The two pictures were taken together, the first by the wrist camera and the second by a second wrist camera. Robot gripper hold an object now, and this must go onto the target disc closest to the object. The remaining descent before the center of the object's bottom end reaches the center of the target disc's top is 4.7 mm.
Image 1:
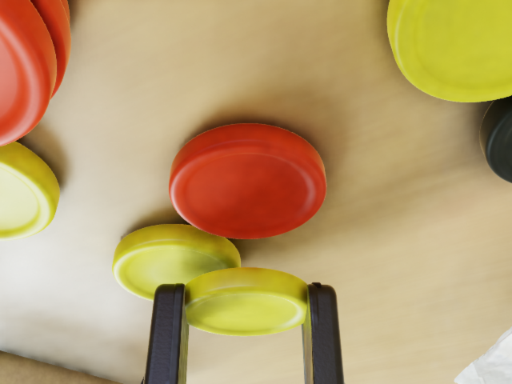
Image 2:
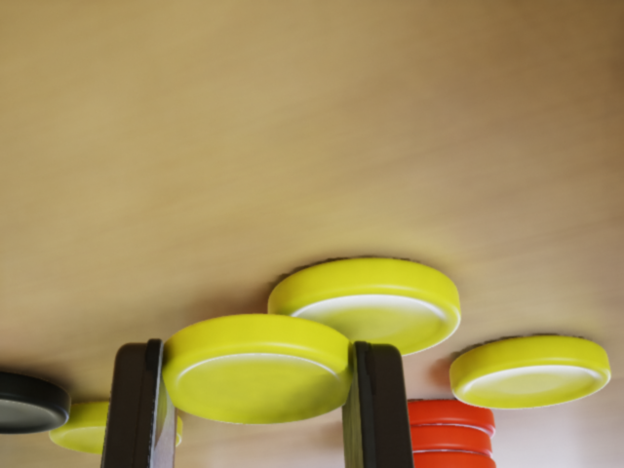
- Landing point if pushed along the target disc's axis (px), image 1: (246, 276)
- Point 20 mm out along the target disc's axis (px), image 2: (371, 453)
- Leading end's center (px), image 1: (246, 293)
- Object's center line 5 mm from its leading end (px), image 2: (258, 387)

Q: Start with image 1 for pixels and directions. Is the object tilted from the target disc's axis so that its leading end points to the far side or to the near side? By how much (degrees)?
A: 5° to the near side

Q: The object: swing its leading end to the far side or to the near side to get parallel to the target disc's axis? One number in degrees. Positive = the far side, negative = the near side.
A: +5
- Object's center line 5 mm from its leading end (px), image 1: (246, 313)
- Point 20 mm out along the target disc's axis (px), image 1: (170, 356)
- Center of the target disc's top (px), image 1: (176, 277)
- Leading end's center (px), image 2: (259, 357)
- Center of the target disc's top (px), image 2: (364, 330)

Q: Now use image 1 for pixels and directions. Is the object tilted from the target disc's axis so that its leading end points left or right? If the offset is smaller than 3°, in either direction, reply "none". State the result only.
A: none

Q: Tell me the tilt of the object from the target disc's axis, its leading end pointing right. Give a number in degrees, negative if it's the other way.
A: 0

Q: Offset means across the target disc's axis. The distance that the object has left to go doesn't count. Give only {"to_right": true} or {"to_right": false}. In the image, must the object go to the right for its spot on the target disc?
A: {"to_right": false}

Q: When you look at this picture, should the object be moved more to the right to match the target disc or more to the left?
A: left
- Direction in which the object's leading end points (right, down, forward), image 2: [-0.02, -0.83, 0.56]
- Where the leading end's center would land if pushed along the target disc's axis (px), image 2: (259, 330)

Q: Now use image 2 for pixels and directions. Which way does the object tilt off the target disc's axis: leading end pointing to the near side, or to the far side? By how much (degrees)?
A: 5° to the far side

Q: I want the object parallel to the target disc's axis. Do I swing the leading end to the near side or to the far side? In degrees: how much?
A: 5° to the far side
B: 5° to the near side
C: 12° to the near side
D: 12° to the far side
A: B
